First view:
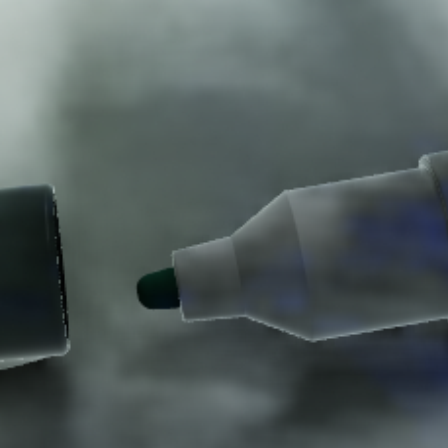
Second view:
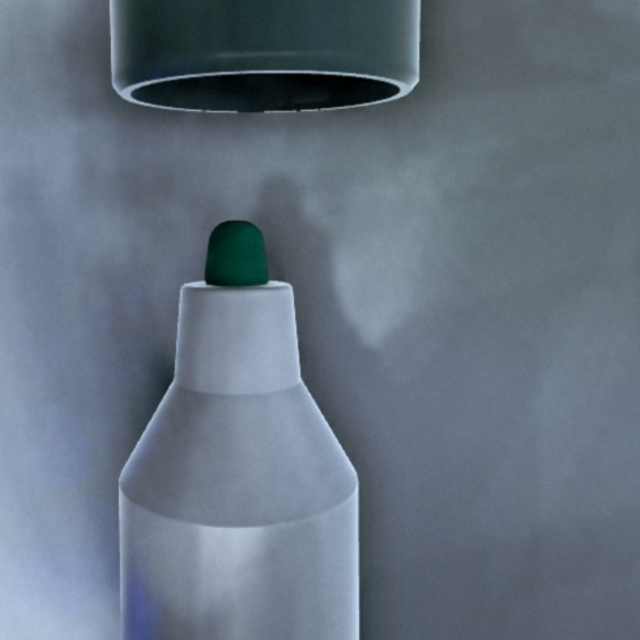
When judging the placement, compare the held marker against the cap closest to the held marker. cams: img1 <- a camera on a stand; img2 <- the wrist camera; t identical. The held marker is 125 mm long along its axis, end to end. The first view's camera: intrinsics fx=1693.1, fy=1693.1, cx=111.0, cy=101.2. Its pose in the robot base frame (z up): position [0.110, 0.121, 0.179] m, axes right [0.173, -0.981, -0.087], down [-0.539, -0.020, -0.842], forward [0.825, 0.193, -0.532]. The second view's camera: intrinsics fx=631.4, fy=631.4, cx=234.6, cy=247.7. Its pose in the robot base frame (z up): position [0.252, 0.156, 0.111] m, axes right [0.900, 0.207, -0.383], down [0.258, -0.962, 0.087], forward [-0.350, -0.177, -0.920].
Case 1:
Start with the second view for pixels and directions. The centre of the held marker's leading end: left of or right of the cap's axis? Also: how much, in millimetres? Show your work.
Leading end at (236, 220), cap at (263, 96)
Gap along the axis ≈ 7.3 mm
Pushed straight in, it lands at (235, 103)
Its miss has a component of 28.9 px left
Scale that way ≈ 16.77 px/mm
Offset = 28.9 / 16.77 = 1.7 mm
Answer: Left, 1.7 mm
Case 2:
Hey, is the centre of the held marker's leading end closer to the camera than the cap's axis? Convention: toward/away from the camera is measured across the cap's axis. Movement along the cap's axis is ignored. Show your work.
The second view: leading end at (236, 220), cap at (263, 96)
The first view: leading end at (137, 293), cap at (61, 268)
Let g be the gap along the axis, d the offset away from the second view's camera, and s the offset to the right in the second view
s ≈ -1.7 mm
In the second view it looks 7.6 mm out along the axis: 0.99 g + 0.14 d = 7.6
In the first view it looks 3.3 mm across the axis (down is positive): 0.96 d - 0.28 s = 3.3
Solving: g = 7.3 mm, d = 2.9 mm
Answer: No
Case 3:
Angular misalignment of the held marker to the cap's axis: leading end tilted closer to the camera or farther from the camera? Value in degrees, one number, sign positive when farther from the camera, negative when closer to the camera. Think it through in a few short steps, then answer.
If it were straight, the held marker would be seen about 93° from end-on
It's seen about 89° from end-on
Its back end leans 93 - 89 = 4° closer to the camera, so its leading end points farther from the camera
Answer: 4
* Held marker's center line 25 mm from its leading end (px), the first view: (387, 250)
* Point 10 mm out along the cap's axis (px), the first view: (161, 257)
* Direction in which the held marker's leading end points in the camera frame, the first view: [-0.99, 0.17, 0.01]
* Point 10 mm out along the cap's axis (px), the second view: (264, 269)
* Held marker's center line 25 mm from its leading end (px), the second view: (239, 610)
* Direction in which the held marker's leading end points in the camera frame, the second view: [-0.01, -1.00, -0.02]
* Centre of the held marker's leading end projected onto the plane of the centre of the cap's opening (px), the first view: (64, 301)
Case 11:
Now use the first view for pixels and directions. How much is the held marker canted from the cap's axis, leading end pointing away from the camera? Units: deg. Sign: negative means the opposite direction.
1
